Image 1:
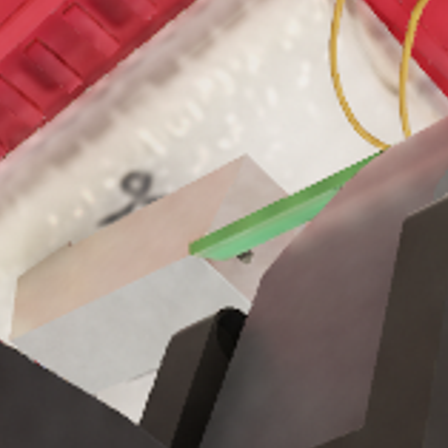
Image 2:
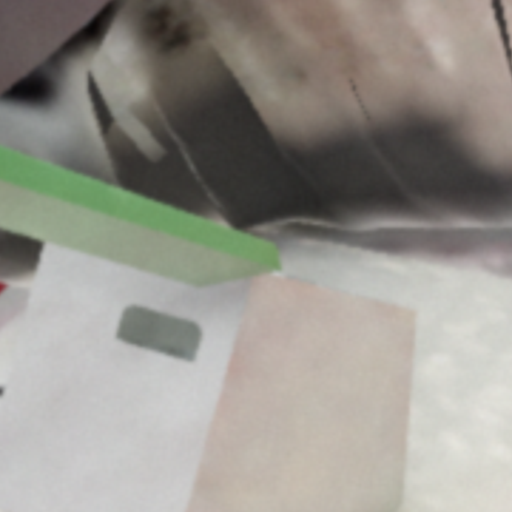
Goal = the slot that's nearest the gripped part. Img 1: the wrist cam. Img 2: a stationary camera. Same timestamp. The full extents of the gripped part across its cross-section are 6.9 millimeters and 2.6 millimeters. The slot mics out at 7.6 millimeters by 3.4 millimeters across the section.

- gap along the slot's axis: 1.1 mm
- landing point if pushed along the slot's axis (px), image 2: x=248, y=264
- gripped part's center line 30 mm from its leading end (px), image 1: x=317, y=199
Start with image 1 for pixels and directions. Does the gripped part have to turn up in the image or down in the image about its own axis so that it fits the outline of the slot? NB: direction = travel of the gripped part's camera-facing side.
up
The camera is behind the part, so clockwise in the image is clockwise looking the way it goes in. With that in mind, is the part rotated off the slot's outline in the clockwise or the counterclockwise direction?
It's rotated off in the counterclockwise direction.
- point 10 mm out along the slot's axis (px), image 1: x=273, y=230
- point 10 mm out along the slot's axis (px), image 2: x=119, y=326
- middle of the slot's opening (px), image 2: x=159, y=332
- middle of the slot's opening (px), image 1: x=236, y=247
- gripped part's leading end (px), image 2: x=244, y=263
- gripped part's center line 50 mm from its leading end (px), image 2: x=26, y=193
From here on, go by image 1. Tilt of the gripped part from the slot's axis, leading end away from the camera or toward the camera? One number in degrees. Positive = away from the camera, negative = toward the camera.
1
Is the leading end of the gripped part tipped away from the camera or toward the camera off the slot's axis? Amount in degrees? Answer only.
away, 1°
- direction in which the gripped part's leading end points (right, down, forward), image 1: [-0.71, 0.39, 0.58]
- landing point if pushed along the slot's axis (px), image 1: x=198, y=256
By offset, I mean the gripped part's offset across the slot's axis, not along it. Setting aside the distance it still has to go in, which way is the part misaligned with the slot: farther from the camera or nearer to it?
Nearer
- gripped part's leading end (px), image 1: x=202, y=254
